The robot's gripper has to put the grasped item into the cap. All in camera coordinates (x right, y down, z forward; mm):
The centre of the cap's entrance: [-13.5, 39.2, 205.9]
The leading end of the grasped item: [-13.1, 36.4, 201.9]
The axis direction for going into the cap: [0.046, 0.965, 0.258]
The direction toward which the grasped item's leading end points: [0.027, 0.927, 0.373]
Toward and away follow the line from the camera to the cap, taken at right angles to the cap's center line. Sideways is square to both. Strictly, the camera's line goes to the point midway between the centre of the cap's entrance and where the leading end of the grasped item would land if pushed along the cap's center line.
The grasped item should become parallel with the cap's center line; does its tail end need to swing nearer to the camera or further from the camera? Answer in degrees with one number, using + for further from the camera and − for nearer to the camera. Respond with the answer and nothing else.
7
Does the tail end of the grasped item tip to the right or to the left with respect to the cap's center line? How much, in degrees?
0°
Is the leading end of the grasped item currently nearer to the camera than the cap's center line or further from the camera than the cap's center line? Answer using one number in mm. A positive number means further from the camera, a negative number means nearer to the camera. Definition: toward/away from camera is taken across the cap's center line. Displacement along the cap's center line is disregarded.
-3.2
